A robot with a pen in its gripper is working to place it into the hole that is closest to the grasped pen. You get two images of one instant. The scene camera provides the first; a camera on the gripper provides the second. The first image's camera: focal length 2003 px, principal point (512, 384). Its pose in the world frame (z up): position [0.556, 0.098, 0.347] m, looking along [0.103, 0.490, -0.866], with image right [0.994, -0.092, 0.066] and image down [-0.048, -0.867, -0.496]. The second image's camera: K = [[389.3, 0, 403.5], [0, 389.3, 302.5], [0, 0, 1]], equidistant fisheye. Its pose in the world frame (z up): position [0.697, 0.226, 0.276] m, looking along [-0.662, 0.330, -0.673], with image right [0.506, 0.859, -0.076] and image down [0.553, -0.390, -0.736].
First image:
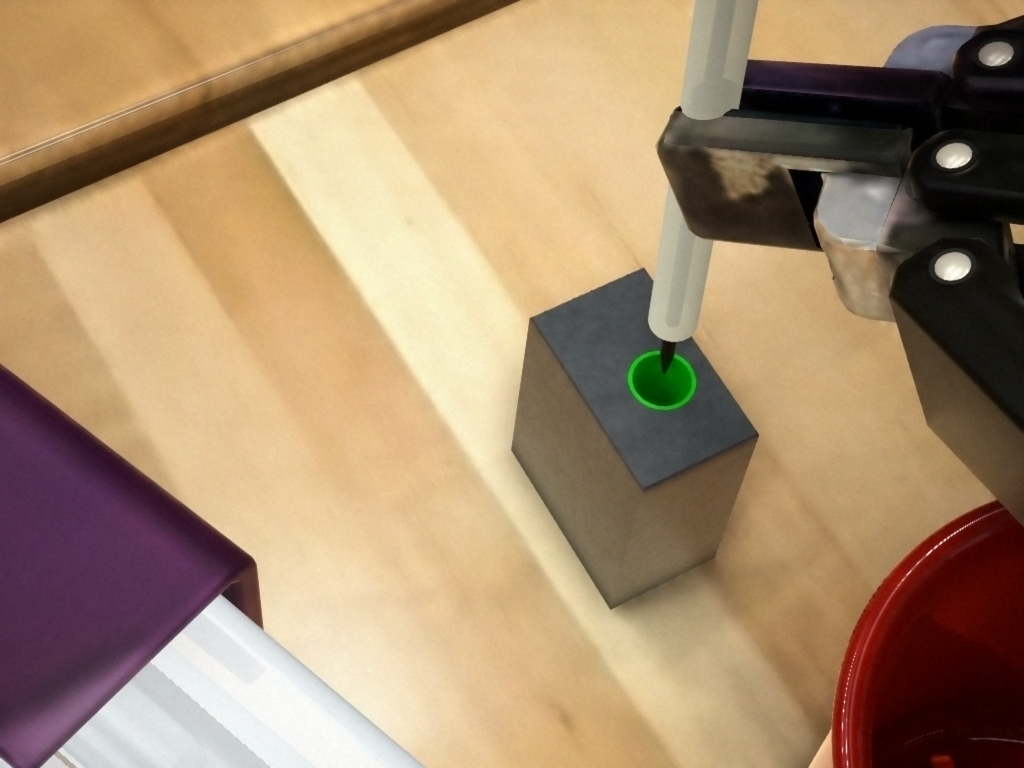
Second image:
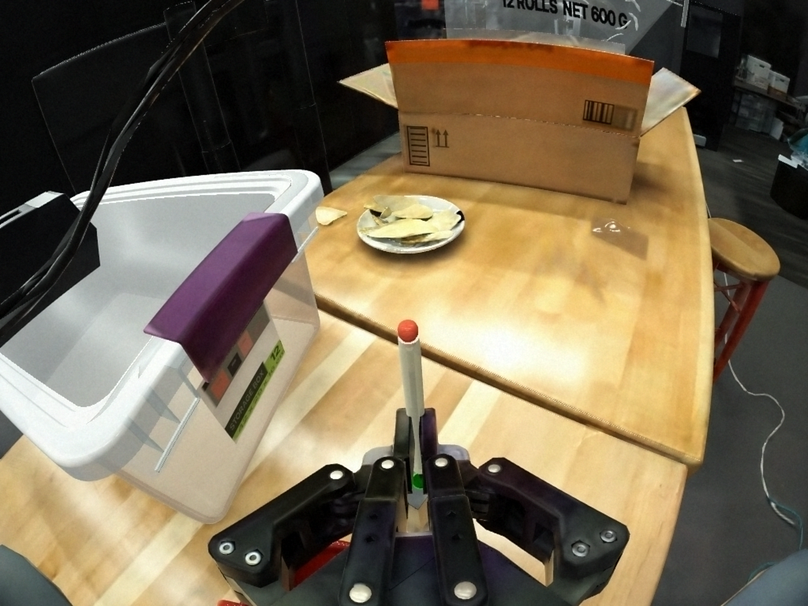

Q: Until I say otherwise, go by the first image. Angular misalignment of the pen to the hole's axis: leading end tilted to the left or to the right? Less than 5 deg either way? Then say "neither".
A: neither
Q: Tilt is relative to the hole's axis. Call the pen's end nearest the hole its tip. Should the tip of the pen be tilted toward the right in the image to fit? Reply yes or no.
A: no
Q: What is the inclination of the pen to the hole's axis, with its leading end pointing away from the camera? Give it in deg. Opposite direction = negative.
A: -1
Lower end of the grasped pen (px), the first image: (664, 371)
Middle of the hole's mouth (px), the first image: (662, 380)
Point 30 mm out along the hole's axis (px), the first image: (686, 286)
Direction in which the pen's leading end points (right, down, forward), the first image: [-0.02, 0.52, 0.85]
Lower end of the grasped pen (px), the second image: (421, 479)
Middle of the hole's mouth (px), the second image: (420, 480)
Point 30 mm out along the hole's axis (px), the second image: (418, 460)
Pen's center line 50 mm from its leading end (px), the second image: (417, 437)
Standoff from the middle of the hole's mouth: 2.3 mm
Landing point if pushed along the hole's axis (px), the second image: (421, 480)
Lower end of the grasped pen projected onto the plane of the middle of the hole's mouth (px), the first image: (662, 378)
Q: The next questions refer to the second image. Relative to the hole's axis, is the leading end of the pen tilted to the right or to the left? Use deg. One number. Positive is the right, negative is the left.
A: 0
